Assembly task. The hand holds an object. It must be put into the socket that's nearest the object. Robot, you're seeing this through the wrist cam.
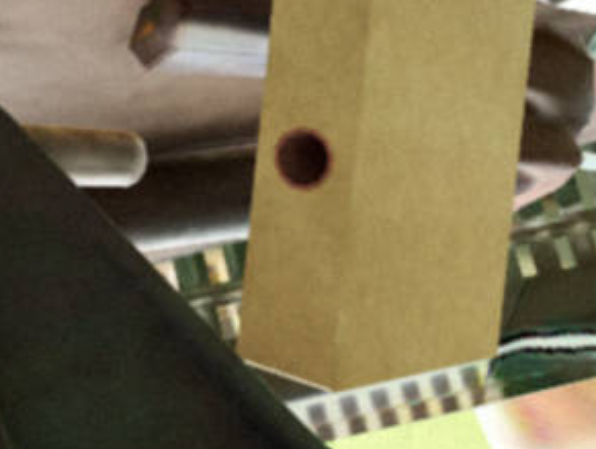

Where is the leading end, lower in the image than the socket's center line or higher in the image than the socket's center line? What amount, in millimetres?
lower, 0.1 mm
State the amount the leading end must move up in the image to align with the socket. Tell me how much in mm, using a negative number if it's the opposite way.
0.1
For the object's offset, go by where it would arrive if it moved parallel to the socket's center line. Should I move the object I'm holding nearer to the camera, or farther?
I should move it farther.
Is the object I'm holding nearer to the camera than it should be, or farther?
It's nearer than it should be.
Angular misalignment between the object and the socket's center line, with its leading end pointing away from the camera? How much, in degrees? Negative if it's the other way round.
-0.8
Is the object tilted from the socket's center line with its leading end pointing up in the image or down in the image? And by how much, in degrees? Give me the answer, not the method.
down, 1.6°
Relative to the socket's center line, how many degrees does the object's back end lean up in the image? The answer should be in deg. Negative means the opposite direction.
1.6
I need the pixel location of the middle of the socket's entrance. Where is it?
[302, 158]
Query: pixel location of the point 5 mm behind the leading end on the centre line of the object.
[88, 156]
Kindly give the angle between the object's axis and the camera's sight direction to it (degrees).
42.4°
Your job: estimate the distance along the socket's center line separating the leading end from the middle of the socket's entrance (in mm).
32.8 mm
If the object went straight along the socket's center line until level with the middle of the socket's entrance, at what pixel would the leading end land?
[316, 159]
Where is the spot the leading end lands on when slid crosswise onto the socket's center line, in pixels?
[110, 157]
